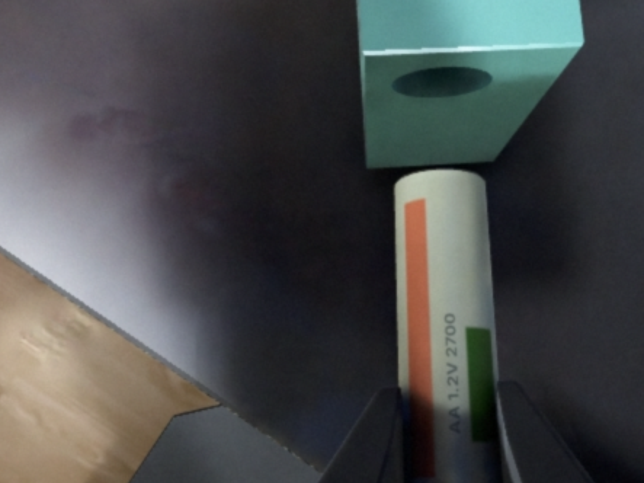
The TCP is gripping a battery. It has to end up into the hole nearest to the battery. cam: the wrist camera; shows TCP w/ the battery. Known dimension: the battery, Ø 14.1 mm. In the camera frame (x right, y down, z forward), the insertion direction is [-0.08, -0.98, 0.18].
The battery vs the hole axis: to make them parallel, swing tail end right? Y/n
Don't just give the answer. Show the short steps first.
Leading end at (439, 181)
30 mm back along its center line: (448, 378)
If it were straight, that would be at (454, 378)
The difference has a component of 5.7 px left
At about 6.84 px/mm, that's 5.7 / 6.84 = 0.8 mm
Its tail end leans asin(0.8 / 30) = 2° that way, so its leading end points right
Answer: Yes
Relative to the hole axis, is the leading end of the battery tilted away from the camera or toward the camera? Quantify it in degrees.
Away, 11°
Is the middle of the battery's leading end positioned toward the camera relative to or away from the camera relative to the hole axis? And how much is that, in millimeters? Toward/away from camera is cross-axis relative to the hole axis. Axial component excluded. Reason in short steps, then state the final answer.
Leading end at (439, 181), hole at (442, 83)
Gap along the axis ≈ 19.0 mm
Pushed straight in, it lands at (430, 66)
Its miss has a component of 17.9 px toward the camera
Scale that way ≈ 1.83 px/mm
Offset = 17.9 / 1.83 = 9.8 mm
Answer: Toward, 9.8 mm
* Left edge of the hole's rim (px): (391, 87)
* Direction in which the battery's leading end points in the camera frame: [-0.04, -0.93, 0.37]
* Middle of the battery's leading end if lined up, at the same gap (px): (450, 190)
